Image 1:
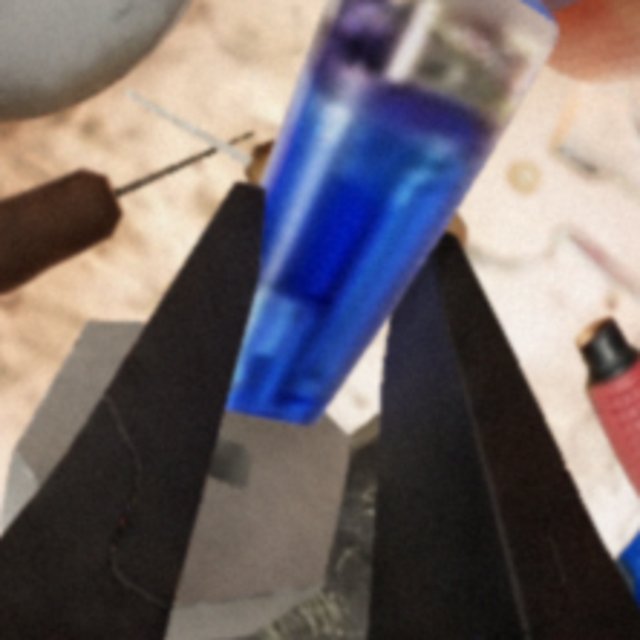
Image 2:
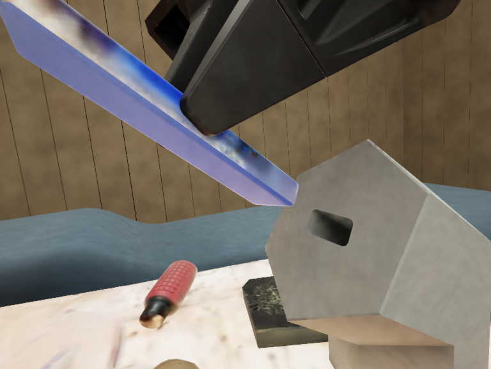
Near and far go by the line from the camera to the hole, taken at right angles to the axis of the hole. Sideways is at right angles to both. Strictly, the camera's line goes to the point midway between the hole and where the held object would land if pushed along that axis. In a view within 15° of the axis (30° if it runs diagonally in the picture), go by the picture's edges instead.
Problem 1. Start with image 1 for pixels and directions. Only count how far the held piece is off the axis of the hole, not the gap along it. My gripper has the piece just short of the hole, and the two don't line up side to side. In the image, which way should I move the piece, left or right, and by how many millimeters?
Left, 3.2 mm
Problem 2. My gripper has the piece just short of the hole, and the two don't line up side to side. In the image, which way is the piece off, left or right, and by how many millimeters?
Right, 3.2 mm
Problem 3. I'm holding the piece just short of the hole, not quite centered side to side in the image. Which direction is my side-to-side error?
Rightward.
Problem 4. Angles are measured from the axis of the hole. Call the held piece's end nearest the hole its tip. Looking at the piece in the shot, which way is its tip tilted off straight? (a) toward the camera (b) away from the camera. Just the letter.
b
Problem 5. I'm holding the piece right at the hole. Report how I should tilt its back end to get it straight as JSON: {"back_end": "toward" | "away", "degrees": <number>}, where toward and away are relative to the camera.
{"back_end": "away", "degrees": 5}
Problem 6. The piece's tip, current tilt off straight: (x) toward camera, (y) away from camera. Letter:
y
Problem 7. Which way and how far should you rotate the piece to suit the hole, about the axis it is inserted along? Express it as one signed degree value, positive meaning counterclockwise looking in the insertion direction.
-11°
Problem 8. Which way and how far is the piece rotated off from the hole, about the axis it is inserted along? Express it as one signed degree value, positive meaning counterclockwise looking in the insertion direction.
+11°
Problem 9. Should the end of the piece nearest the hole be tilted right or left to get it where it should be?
left
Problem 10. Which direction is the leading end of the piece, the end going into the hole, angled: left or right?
right
